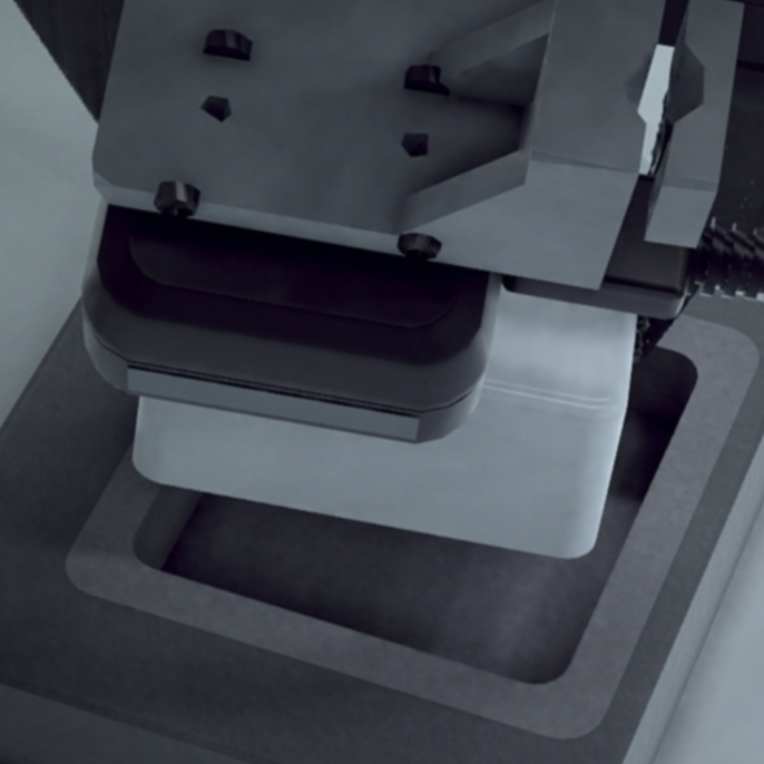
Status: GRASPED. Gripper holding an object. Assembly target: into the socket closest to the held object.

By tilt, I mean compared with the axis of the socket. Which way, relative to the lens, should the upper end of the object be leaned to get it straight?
Toward the lens
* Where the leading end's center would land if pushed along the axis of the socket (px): (388, 424)
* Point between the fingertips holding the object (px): (405, 287)
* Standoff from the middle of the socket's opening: 9.1 mm
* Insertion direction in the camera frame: [0.01, 0.66, 0.75]

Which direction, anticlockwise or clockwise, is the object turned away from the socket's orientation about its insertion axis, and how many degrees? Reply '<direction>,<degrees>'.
anticlockwise,14

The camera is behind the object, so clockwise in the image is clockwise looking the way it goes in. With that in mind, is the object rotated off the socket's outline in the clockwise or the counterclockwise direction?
It's rotated off in the counterclockwise direction.
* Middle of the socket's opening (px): (420, 457)

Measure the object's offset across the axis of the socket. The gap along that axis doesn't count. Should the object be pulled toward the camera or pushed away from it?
pulled

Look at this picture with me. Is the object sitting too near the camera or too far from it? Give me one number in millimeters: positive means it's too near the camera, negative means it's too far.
-5.8 mm

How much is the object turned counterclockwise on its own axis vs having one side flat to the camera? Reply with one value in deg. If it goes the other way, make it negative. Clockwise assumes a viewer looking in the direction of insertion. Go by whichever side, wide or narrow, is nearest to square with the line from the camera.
-1
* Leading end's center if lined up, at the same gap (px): (420, 412)

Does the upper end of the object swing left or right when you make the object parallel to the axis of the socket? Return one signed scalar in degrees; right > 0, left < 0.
-9

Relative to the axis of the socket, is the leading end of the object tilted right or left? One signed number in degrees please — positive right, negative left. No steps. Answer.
-9
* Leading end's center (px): (388, 379)
